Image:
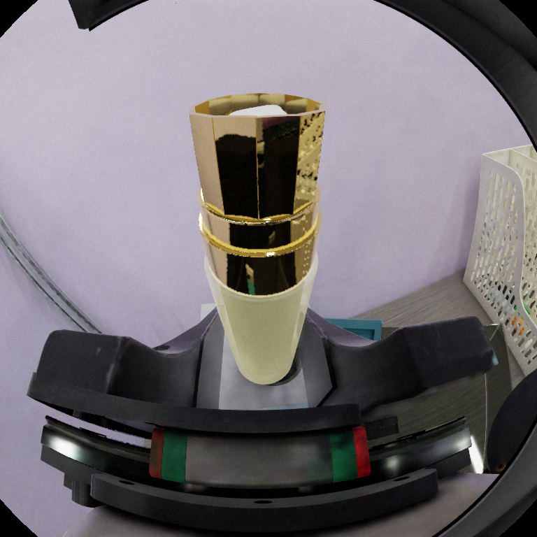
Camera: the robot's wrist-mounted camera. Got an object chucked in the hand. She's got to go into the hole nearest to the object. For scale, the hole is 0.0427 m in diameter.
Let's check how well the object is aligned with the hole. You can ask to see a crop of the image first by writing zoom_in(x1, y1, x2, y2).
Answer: zoom_in(120, 210, 420, 510)
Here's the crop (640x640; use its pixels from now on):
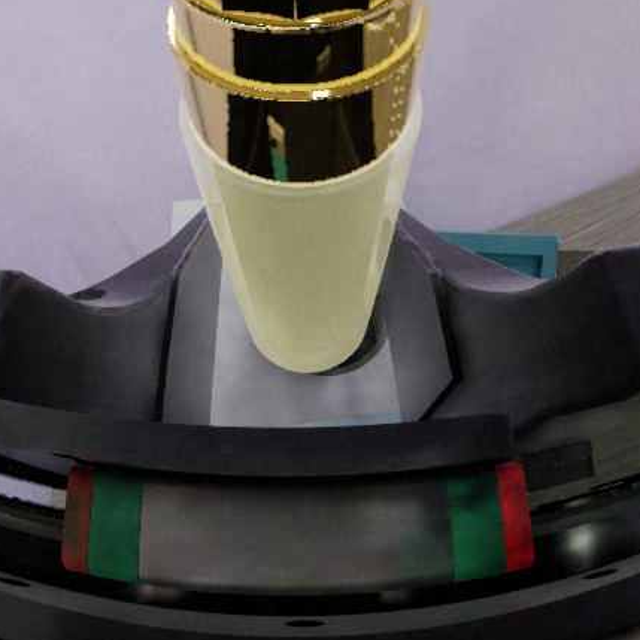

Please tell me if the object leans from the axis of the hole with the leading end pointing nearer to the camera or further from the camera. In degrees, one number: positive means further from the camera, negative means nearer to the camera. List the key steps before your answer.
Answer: If it were straight, the object would be seen about 20° from end-on
It's seen about 19° from end-on
Its back end leans 20 - 19 = 1° nearer to the camera, so its leading end points further from the camera
So: 1

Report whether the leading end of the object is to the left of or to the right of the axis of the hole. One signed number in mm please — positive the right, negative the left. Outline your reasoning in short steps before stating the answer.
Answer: Leading end at (307, 316), hole at (326, 313)
Gap along the axis ≈ 9.1 mm
Pushed straight in, it lands at (308, 325)
Its miss has a component of 19.0 px to the left
Scale that way ≈ 2.73 px/mm
Offset = 19.0 / 2.73 = 7.0 mm
So: -7.0

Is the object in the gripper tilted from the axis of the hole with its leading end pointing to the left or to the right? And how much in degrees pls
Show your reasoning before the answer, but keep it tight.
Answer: Leading end at (307, 316)
50 mm back along its center line: (305, 255)
If it were straight, that would be at (302, 253)
The difference has a component of 2.6 px to the right
At about 3.77 px/mm, that's 2.6 / 3.77 = 0.7 mm
Its back end leans asin(0.7 / 50) = 1° that way, so its leading end points to the left
So: 1 degree left

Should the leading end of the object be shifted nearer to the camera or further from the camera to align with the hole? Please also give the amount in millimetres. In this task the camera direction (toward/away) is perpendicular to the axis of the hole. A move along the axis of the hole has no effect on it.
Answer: 4.2 mm further

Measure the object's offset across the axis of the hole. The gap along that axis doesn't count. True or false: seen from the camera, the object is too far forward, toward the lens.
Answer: True

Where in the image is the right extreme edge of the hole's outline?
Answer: (384, 311)

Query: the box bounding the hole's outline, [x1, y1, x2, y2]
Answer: [268, 262, 384, 368]

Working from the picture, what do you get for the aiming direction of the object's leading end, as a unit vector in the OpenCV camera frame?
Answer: [0.00, 0.65, 0.76]
